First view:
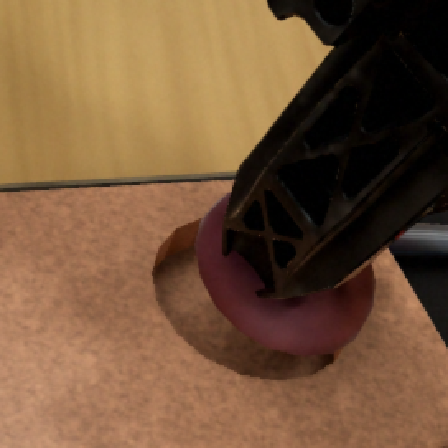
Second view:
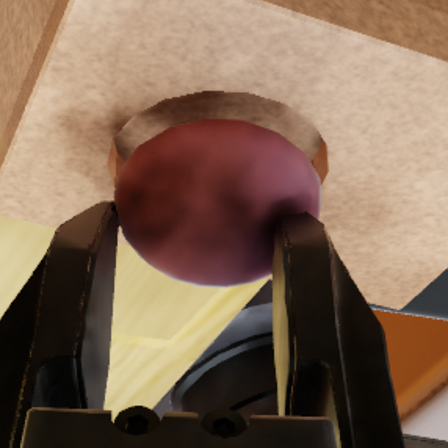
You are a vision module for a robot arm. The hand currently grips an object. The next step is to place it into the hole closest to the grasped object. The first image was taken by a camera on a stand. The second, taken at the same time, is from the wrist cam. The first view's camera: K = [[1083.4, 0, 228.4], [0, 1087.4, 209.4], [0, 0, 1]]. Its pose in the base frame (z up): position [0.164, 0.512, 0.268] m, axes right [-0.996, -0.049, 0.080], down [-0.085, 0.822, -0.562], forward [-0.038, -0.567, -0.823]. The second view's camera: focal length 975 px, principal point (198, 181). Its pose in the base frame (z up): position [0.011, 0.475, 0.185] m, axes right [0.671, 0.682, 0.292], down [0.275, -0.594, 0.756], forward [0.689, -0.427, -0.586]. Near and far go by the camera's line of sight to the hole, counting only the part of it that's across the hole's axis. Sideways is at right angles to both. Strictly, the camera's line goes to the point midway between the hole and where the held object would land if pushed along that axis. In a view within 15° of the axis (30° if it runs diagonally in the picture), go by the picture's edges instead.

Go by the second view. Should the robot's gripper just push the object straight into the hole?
Not yet. Swing the object's back end 9 deg further from the camera, pivoting on its leading end. Shift the object 3 mm further from the camera. Then guide it straight in.
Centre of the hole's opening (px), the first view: (253, 292)
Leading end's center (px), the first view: (279, 276)
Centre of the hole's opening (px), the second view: (218, 167)
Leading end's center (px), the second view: (217, 192)
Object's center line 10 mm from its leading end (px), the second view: (217, 228)
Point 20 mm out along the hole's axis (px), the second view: (218, 249)
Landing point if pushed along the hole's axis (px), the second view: (217, 157)
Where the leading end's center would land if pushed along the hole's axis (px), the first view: (265, 303)
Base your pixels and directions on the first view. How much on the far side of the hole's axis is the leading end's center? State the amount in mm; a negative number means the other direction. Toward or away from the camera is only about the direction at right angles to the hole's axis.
-1
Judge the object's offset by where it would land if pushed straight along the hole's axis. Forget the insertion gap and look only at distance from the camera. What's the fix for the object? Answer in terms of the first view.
Move it away from the camera.
